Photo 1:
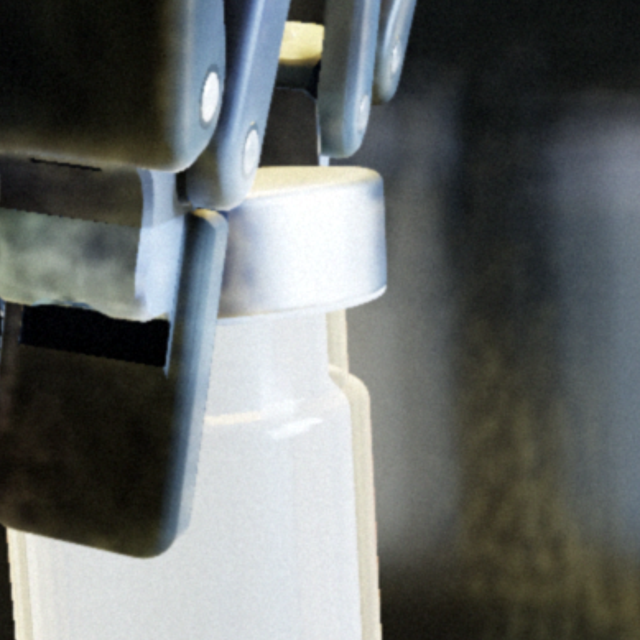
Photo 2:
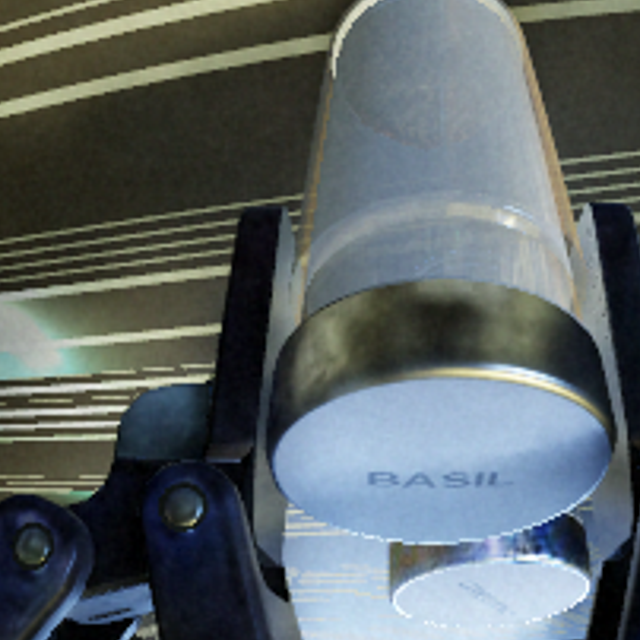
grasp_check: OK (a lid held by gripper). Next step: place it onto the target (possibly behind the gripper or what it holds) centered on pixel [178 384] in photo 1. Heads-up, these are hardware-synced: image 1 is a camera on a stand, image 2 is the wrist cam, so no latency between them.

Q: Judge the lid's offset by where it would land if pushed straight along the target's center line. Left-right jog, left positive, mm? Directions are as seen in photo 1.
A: 1.9 mm

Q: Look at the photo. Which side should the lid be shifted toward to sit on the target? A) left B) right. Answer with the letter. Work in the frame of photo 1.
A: A

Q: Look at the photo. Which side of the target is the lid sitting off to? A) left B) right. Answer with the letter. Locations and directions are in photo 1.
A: B

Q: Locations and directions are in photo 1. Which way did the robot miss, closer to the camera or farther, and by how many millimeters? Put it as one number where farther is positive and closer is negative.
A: -1.2 mm
